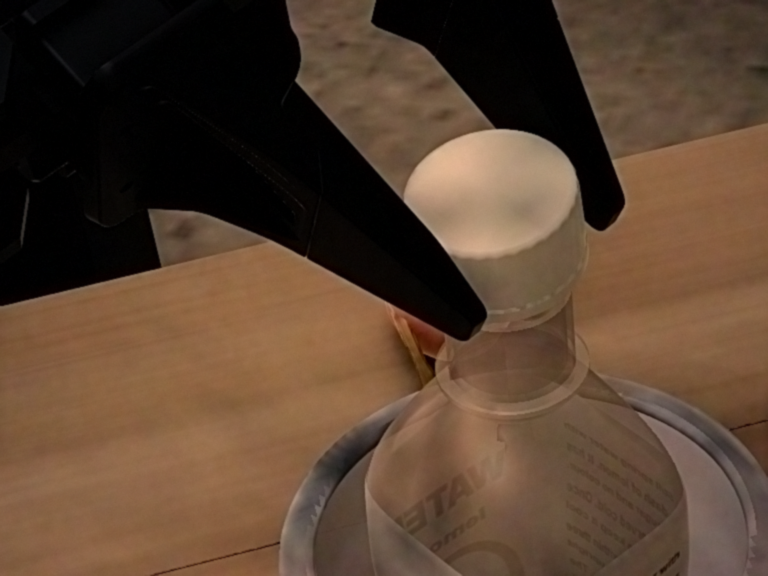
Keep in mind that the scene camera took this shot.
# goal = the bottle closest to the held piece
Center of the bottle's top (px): (505, 288)
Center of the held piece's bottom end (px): (502, 258)
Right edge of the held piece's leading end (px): (588, 246)
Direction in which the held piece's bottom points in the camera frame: [0.18, 0.66, 0.73]
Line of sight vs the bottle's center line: 51°
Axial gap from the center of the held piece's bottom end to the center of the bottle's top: 4.3 mm
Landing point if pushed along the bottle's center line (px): (504, 276)
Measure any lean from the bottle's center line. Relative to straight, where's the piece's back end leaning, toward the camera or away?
It's leaning toward the camera.
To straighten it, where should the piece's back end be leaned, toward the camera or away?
It should be leaned away from the camera.
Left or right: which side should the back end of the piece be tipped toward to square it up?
Right
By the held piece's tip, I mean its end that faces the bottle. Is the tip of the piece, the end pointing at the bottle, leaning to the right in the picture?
Yes
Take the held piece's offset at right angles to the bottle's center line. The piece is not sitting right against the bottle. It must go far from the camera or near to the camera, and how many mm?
Near to the camera, by 3.7 mm.
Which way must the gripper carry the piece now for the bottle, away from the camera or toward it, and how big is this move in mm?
Toward the camera, 3.7 mm.
